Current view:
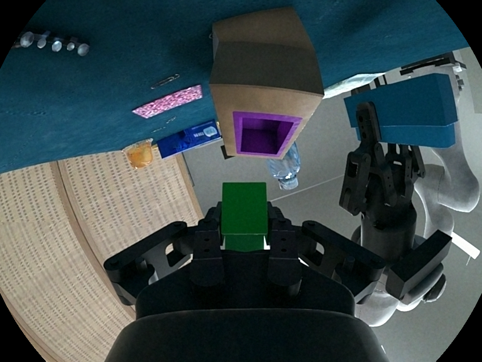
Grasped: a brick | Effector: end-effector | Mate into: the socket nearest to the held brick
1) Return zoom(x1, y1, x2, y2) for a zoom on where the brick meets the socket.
zoom(140, 80, 330, 270)
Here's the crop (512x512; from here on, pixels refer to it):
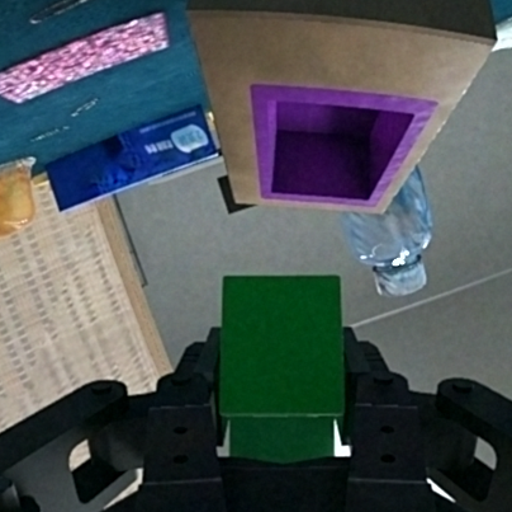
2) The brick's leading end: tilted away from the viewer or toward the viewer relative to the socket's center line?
Away
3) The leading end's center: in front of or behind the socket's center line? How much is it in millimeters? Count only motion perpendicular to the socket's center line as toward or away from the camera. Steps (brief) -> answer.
Leading end at [281, 303], socket at [329, 160]
Gap along the axis ≈ 41.5 mm
Pushed straight in, it lands at [290, 180]
Its miss has a component of 22.5 px away from the viewer
Scale that way ≈ 1.18 px/mm
Offset = 22.5 / 1.18 = 19.1 mm
Answer: Behind, 19.1 mm
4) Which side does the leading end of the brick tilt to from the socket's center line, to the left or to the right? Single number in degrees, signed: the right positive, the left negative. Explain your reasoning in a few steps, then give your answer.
Leading end at [281, 303]
30 mm back along its center line: [281, 398]
If it were straight, that would be at [274, 398]
The difference has a component of 7.8 px to the right
At about 3.23 px/mm, that's 7.8 / 3.23 = 2.4 mm
Its back end leans asin(2.4 / 30) = 5° that way, so its leading end points to the left
Answer: -5
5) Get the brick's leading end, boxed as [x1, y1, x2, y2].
[222, 274, 340, 323]
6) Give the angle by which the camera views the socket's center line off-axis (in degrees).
67°
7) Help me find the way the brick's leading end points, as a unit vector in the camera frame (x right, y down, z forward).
[0.00, -0.95, 0.30]
